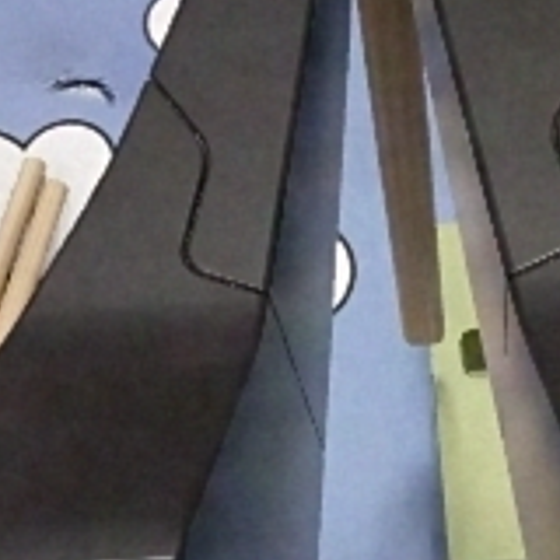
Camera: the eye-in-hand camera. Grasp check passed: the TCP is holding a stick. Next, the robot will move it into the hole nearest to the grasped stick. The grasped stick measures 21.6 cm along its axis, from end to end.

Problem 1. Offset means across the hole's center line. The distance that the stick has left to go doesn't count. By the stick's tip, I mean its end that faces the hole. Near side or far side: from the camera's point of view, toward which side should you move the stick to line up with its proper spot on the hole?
Far side
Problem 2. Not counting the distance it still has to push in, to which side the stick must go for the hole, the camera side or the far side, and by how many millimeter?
To the far side, 1 mm.
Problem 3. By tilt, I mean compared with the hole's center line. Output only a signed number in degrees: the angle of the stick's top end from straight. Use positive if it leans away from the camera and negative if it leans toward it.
2
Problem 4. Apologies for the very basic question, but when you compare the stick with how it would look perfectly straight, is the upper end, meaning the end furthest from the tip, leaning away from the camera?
Yes
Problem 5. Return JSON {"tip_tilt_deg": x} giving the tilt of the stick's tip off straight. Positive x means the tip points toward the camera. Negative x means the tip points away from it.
{"tip_tilt_deg": 2}
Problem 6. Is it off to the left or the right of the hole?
left
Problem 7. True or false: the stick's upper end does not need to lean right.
true
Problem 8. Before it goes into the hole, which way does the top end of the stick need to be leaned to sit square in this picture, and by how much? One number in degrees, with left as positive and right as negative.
2°
